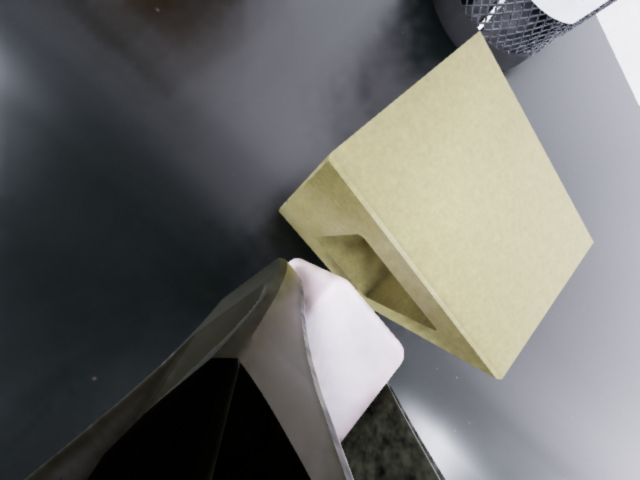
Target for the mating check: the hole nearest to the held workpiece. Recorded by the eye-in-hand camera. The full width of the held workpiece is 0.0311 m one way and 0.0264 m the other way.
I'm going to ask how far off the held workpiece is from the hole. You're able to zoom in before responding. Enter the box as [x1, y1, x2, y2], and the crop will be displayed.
[240, 170, 440, 370]
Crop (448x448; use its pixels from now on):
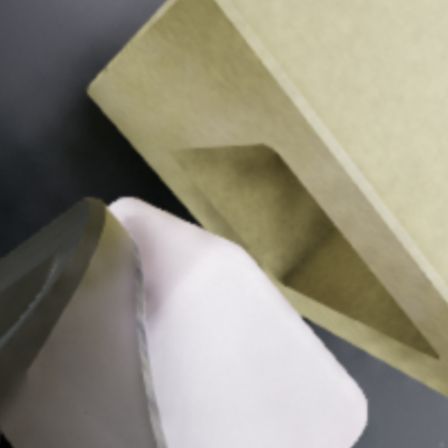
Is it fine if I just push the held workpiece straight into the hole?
Not yet. Turn the held workpiece 6.0 deg anticlockwise, as seen from its rear end. Then slide it straight in.
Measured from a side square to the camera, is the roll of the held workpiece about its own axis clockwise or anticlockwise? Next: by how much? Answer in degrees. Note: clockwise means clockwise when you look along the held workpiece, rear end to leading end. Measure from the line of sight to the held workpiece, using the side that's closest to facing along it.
31.8 deg clockwise
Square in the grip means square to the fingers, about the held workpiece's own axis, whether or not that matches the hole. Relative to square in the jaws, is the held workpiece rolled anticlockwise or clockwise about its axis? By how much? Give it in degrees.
1.0 deg anticlockwise
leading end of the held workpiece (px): (234, 280)
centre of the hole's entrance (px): (276, 234)
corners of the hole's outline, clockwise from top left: (166, 149), (270, 143), (446, 364), (280, 283)
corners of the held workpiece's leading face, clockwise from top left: (129, 188), (235, 233), (382, 410), (233, 305)
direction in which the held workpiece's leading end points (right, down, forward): [0.70, -0.67, 0.24]
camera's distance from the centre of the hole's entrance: 6.4 cm
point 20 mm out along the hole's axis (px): (158, 357)
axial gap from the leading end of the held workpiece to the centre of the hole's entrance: 7.7 mm
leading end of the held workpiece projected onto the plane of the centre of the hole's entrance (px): (277, 235)
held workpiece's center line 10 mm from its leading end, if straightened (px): (174, 342)
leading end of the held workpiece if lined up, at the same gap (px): (233, 279)
